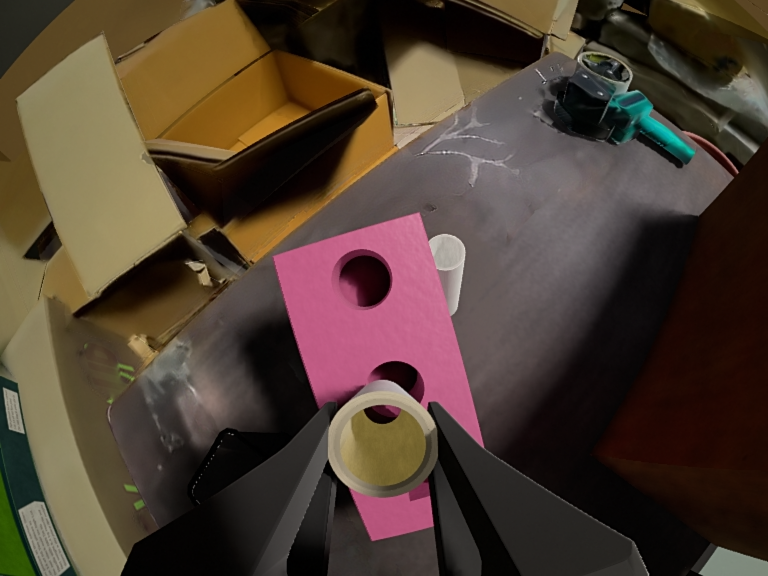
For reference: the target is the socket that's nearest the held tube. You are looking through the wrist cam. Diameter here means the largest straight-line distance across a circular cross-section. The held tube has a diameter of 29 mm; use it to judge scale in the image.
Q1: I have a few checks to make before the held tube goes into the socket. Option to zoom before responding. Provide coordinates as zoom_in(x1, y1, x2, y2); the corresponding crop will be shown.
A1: zoom_in(270, 306, 540, 576)
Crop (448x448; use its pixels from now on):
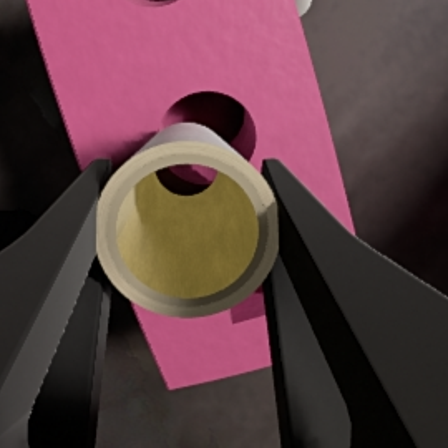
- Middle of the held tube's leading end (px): (186, 164)
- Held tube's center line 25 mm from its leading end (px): (186, 172)
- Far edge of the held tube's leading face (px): (190, 205)
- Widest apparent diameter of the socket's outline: 99 px
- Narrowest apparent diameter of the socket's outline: 93 px
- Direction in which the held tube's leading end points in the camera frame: [-0.01, 0.23, 0.97]
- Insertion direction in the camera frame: [-0.01, 0.00, 1.00]
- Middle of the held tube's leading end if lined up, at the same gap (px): (207, 142)
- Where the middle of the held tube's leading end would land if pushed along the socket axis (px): (186, 160)
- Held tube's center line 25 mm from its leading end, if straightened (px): (187, 191)
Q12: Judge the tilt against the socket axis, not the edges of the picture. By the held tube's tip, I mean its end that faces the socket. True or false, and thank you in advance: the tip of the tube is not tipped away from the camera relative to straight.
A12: False
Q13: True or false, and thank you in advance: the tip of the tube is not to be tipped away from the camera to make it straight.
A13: True
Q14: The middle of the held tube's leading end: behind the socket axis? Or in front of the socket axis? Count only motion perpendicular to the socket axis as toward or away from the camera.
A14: Behind
